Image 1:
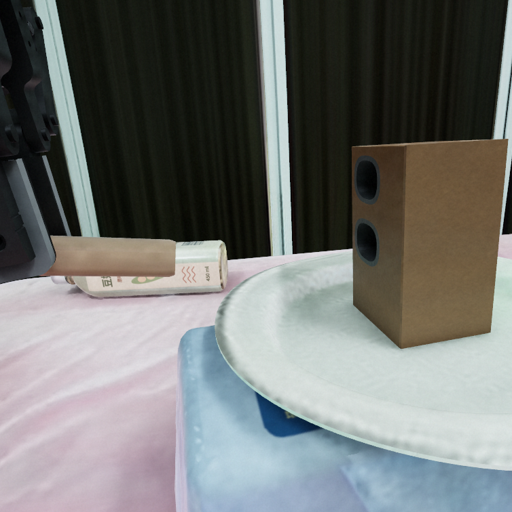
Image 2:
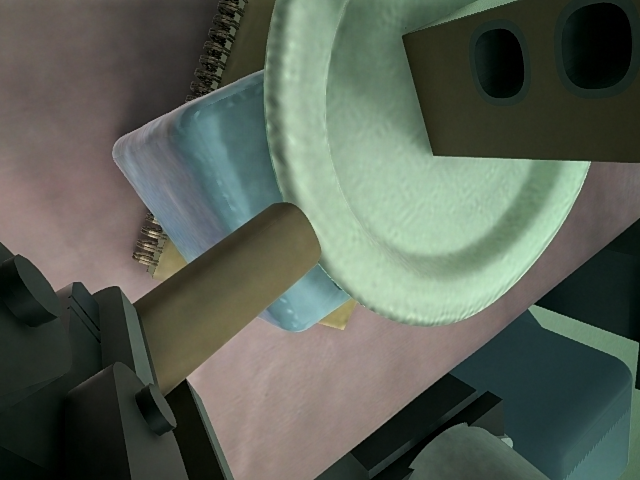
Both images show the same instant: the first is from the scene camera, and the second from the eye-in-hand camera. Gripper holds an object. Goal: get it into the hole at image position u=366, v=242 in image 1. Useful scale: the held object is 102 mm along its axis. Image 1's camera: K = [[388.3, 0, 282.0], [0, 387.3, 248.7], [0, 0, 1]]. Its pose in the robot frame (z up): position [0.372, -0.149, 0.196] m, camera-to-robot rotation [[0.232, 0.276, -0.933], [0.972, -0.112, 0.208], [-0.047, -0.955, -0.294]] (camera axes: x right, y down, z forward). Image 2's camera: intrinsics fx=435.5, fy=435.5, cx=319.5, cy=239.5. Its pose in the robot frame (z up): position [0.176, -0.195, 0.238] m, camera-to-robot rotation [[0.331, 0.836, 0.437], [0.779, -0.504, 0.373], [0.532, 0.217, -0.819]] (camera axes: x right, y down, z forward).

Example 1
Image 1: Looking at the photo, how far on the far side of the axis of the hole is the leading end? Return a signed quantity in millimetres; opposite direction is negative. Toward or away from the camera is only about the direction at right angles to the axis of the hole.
-11
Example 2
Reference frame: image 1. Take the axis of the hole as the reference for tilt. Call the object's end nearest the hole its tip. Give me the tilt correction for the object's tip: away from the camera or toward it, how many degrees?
Toward the camera, 5°
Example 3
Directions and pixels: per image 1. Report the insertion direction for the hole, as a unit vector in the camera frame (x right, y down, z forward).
[0.97, -0.11, 0.21]
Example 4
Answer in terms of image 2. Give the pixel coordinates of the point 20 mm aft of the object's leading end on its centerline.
x=236, y=280
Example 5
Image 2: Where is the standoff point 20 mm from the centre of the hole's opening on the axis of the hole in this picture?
x=456, y=88
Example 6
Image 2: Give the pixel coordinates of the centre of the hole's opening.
x=498, y=65
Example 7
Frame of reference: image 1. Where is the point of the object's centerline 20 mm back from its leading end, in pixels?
x=121, y=256
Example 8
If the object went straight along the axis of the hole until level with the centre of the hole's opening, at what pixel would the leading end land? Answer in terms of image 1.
x=375, y=235
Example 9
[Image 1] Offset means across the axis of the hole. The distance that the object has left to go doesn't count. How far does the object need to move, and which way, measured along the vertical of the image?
3 mm toward the bottom
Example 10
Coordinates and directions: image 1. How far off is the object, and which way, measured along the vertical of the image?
3 mm toward the top
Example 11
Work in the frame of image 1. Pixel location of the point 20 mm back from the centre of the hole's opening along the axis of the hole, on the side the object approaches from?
x=326, y=246
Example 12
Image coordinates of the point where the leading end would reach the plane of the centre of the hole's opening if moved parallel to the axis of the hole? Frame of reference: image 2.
x=518, y=94
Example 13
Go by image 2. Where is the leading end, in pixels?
x=299, y=230
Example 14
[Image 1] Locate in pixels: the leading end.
x=175, y=258
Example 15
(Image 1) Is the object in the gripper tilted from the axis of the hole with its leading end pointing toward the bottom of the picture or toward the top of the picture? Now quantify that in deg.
8° down
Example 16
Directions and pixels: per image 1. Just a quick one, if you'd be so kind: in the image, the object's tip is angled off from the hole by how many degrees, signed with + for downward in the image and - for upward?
+8°
